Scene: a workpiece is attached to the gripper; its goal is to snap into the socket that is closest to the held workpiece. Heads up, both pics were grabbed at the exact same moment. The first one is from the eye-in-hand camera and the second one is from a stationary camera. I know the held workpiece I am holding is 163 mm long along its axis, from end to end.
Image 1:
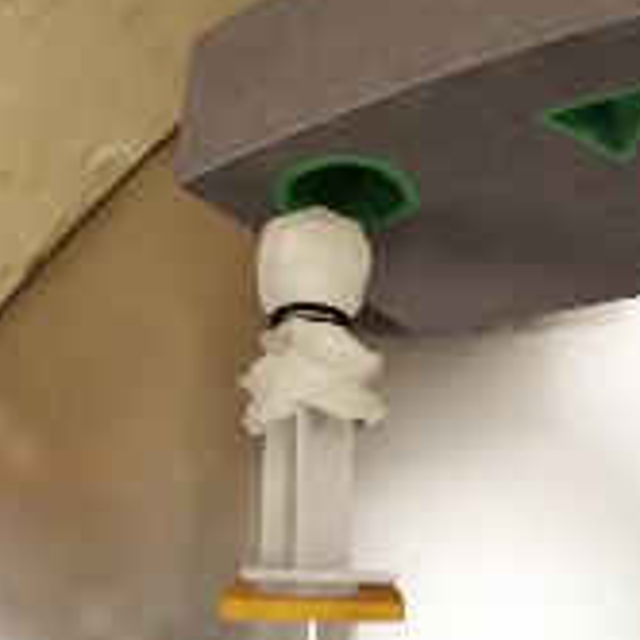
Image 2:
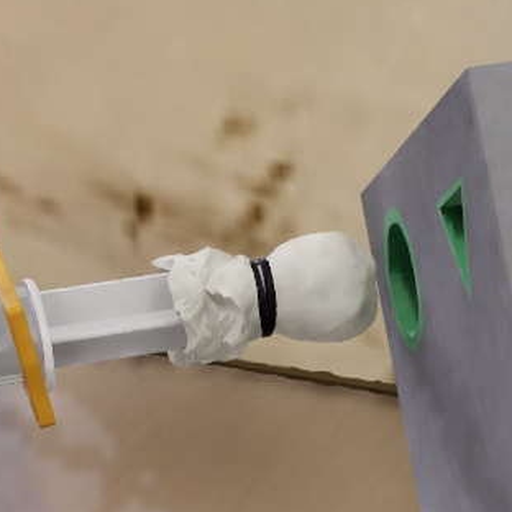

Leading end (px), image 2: (374, 282)
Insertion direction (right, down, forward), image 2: [0.97, -0.14, 0.18]
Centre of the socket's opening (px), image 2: (402, 281)

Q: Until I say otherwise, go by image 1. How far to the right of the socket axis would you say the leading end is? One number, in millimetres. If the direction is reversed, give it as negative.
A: -5

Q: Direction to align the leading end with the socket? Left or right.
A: Right
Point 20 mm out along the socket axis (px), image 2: (289, 298)
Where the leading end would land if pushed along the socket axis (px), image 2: (395, 279)
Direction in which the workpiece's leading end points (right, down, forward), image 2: [0.97, -0.14, 0.18]

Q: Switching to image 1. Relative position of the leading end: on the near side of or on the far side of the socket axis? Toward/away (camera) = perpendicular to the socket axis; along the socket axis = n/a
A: Far side
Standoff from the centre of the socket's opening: 4 mm
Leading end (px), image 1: (315, 220)
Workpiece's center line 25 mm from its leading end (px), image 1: (312, 356)
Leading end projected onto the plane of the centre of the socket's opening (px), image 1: (315, 202)
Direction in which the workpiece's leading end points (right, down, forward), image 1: [0.02, -0.98, 0.20]
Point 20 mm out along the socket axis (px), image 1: (346, 302)
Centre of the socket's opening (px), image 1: (345, 197)
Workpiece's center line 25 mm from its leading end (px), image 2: (233, 303)

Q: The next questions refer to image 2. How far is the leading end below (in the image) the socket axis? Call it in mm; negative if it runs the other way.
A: 0

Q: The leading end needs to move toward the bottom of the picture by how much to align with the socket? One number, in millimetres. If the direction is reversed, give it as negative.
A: 0
